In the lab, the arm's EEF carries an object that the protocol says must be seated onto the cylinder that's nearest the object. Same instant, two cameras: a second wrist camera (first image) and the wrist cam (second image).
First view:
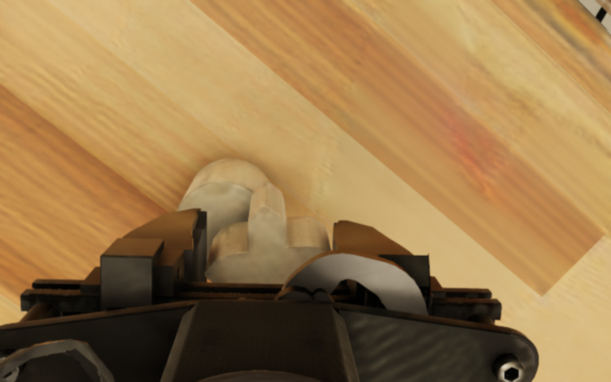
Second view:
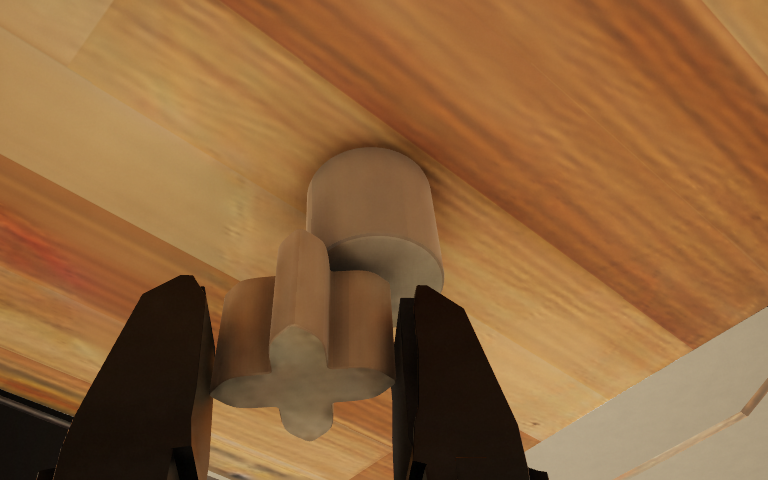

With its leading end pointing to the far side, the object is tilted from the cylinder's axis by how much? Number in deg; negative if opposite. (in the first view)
0
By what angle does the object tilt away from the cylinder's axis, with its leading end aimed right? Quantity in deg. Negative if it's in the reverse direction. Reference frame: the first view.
-1
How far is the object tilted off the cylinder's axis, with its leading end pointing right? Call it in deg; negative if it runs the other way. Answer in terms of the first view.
-1
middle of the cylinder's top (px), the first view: (223, 228)
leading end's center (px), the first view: (269, 234)
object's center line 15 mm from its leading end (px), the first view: (269, 253)
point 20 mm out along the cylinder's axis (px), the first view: (215, 252)
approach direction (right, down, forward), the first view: [-0.02, -0.27, 0.96]
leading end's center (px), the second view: (307, 290)
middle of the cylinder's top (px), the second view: (375, 286)
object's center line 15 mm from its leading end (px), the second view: (304, 347)
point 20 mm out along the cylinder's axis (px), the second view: (380, 363)
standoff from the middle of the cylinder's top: 2.2 mm
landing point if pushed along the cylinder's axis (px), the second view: (307, 282)
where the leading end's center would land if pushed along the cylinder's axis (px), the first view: (270, 232)
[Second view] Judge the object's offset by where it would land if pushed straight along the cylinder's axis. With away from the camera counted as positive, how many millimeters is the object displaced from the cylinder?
-1.6 mm
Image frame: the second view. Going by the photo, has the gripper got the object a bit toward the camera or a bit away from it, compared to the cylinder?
A bit toward the camera, 1.6 mm.
